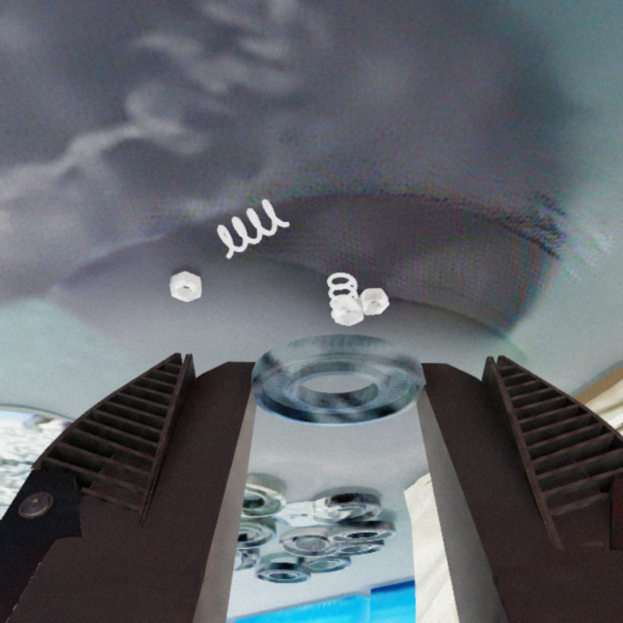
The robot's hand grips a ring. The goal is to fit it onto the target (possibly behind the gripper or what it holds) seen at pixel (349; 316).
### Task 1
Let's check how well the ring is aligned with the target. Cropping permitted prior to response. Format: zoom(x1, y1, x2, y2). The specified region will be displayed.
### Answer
zoom(250, 250, 510, 510)
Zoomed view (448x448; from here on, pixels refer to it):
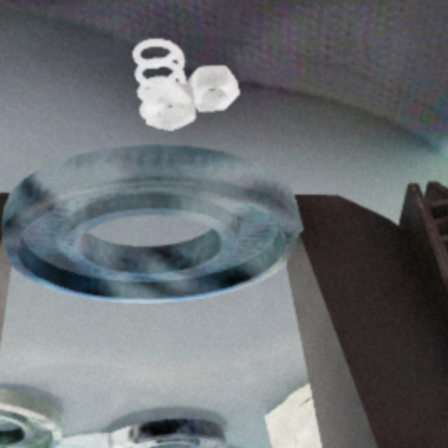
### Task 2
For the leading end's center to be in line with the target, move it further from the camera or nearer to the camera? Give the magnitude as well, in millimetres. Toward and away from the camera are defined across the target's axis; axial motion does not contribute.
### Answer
1.9 mm further
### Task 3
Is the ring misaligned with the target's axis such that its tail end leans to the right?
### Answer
No
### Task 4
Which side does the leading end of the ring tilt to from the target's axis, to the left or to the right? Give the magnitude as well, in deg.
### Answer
4 deg right
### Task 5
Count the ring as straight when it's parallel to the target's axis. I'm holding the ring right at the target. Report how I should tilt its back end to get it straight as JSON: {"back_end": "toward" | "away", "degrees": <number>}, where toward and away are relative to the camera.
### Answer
{"back_end": "toward", "degrees": 8}
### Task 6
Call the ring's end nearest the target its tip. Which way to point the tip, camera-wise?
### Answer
Away from the camera.
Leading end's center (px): [149, 217]
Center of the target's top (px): [172, 114]
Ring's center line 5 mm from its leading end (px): [150, 246]
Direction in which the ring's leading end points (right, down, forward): [0.00, -0.84, 0.55]
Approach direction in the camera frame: [-0.05, -0.74, 0.67]
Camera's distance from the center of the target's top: 14.8 cm
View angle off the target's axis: 49 deg
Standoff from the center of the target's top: 23.1 mm
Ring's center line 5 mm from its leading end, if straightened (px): [152, 244]
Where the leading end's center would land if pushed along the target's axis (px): [137, 112]
